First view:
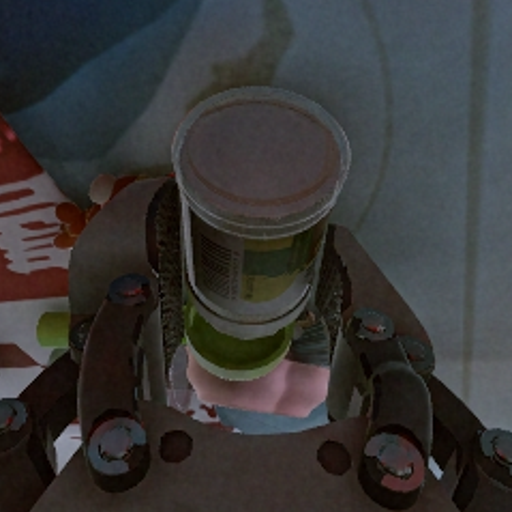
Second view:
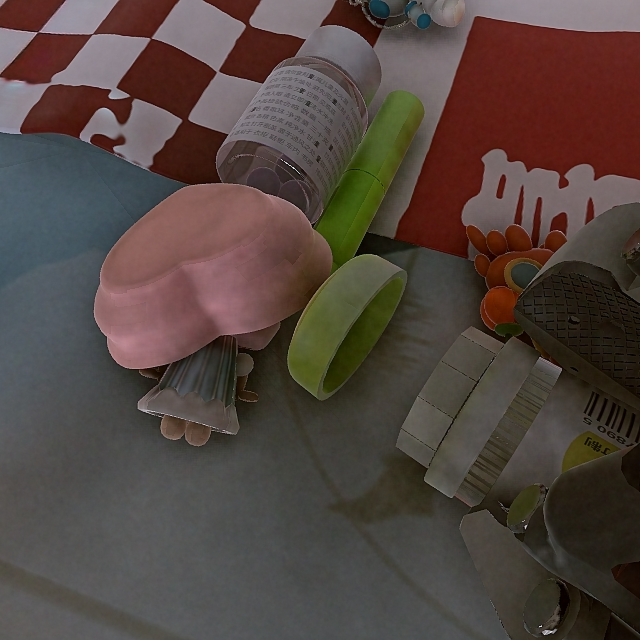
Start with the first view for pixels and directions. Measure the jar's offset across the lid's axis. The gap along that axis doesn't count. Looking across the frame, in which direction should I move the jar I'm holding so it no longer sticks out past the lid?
To the left.
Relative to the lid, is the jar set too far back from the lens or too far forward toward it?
Too far forward toward the lens, 2.3 mm.
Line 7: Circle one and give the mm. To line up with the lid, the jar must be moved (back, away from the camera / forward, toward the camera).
Back, away from the camera, 2.3 mm
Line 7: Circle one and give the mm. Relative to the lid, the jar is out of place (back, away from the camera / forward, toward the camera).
Forward, toward the camera, 2.3 mm
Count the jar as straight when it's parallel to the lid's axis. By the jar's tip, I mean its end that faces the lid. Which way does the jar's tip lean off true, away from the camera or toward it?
Away
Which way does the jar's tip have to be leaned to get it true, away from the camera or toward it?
Toward
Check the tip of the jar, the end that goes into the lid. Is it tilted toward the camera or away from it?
Away from it
